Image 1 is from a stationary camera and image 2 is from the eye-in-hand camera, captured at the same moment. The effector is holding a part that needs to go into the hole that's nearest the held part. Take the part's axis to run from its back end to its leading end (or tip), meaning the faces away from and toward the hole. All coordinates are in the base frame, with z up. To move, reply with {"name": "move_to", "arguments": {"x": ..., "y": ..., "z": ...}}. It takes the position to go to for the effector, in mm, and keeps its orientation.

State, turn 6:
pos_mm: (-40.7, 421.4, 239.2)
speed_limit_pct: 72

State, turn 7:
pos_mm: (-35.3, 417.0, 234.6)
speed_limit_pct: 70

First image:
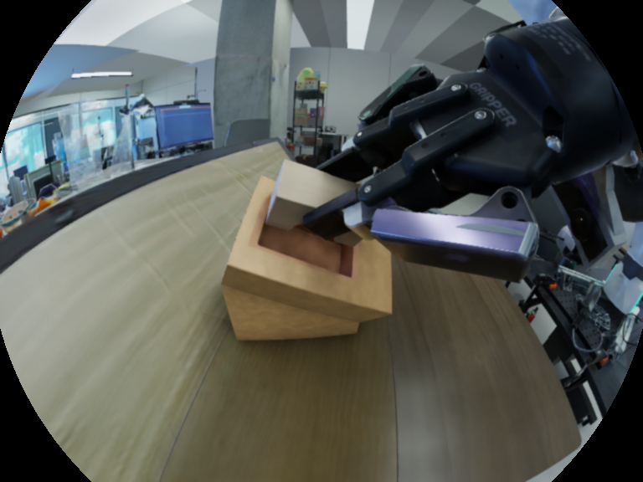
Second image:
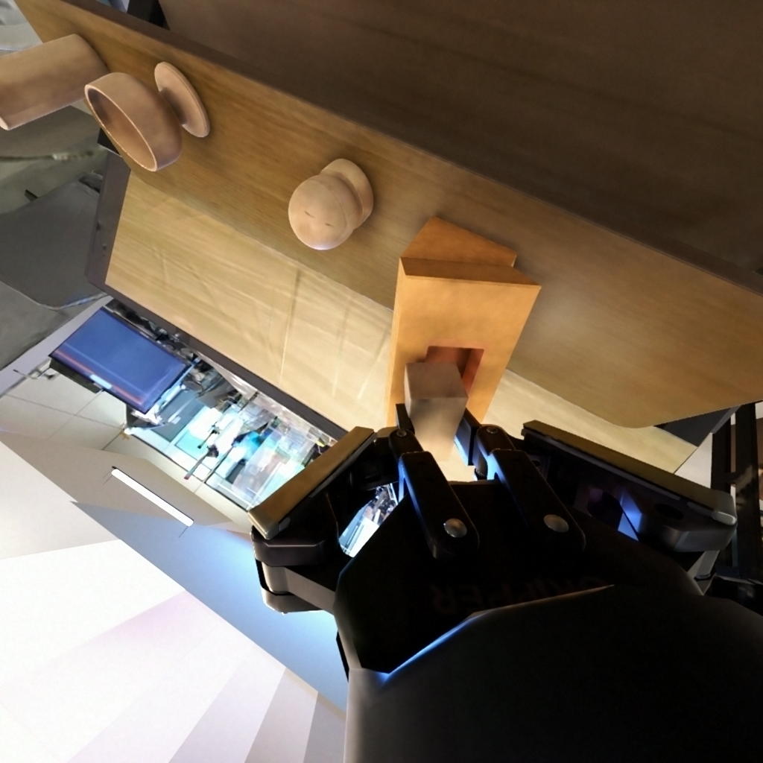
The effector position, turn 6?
(-40.7, 421.4, 239.2)
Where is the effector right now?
(-35.3, 417.0, 234.6)
